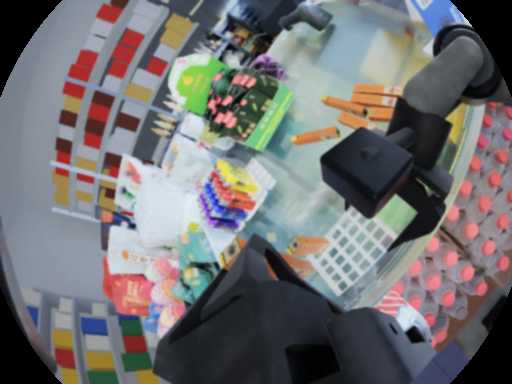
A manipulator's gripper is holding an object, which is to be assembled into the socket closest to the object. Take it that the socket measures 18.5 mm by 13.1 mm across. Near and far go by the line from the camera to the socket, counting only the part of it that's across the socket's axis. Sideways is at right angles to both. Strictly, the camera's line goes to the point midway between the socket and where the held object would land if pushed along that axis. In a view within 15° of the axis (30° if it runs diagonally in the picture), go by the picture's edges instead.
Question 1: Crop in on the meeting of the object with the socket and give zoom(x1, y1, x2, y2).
zoom(240, 180, 370, 310)
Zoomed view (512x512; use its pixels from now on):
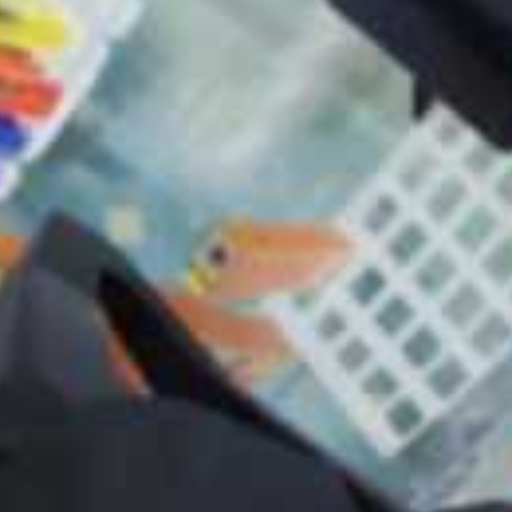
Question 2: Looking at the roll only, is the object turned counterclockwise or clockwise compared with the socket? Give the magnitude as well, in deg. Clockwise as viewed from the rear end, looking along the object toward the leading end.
Clockwise, 1 degree
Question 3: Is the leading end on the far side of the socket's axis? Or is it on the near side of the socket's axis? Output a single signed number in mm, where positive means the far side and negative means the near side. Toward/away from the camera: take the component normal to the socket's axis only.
-1
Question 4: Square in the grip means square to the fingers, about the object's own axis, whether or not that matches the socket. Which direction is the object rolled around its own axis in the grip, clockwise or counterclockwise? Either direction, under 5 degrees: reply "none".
none
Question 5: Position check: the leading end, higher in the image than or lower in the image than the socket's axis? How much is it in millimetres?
Lower, 3 mm
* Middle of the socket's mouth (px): (382, 319)
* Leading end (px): (252, 362)
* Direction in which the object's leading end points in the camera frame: [0.69, 0.43, 0.58]
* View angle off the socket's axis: 22 degrees
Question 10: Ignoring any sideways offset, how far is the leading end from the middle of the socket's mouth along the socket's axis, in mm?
Hard to tell from this far: roughly 72 to 97 mm. A closer look would settle it.
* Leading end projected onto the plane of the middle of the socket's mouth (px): (388, 326)
